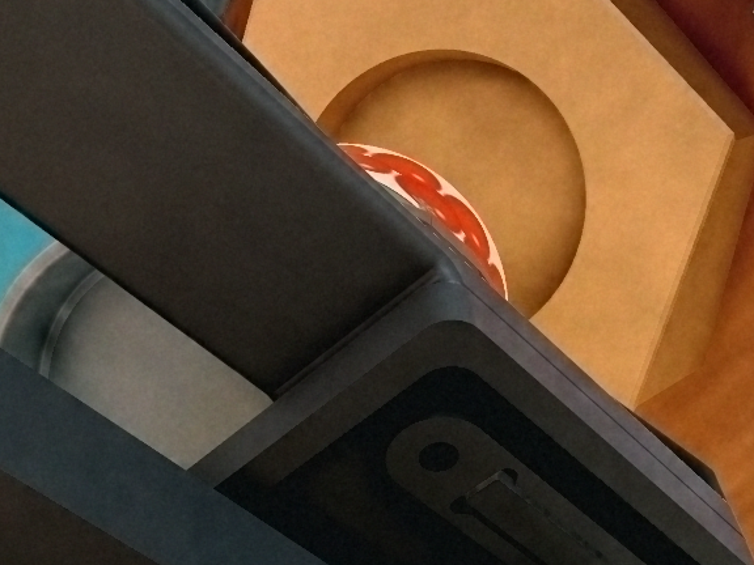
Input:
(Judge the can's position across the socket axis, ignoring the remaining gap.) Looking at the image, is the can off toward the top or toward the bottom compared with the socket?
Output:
It's off toward the bottom of the image.

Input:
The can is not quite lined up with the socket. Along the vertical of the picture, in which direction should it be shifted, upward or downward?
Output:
Upward

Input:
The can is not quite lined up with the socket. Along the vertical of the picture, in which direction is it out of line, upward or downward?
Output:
Downward

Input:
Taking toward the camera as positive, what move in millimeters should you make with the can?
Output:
10.9 mm

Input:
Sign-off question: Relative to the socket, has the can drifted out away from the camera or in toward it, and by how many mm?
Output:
Out away from the camera, 10.9 mm

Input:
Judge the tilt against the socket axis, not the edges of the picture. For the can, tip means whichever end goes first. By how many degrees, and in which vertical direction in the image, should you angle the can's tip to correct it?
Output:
10° down

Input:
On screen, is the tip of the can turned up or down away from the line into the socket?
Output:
up

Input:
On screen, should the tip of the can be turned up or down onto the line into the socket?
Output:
down

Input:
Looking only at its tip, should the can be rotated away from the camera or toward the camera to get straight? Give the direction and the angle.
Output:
Toward the camera, 2°

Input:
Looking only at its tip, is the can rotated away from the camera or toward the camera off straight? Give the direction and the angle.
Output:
Away from the camera, 2°
